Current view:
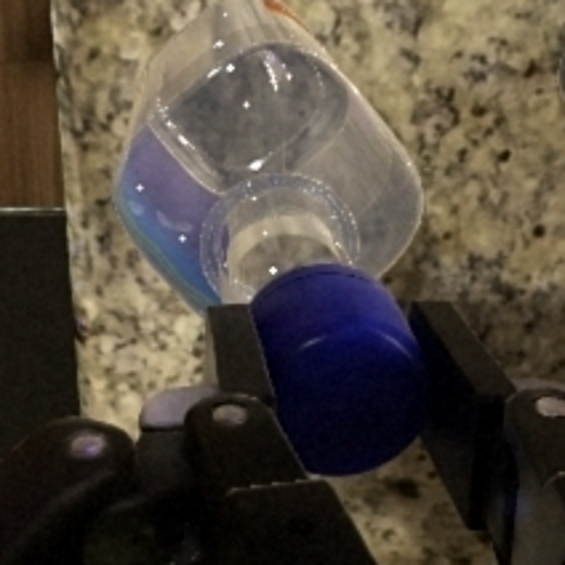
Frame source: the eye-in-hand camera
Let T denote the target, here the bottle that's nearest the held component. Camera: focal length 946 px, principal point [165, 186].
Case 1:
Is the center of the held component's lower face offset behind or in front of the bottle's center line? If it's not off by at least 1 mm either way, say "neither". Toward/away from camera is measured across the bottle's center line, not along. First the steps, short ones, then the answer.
Leading end at [319, 339], bottle at [289, 289]
Gap along the axis ≈ 5.1 mm
Pushed straight on, it lands at [316, 327]
Its miss has a component of 42.5 px away from the viewer
Scale that way ≈ 4.91 px/mm
Offset = 42.5 / 4.91 = 8.7 mm
Answer: behind
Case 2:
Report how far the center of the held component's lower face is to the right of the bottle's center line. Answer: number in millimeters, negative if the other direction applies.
3.1
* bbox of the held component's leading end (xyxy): [235, 262, 403, 411]
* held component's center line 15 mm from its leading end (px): [335, 384]
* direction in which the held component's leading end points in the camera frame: [-0.03, -0.34, 0.94]
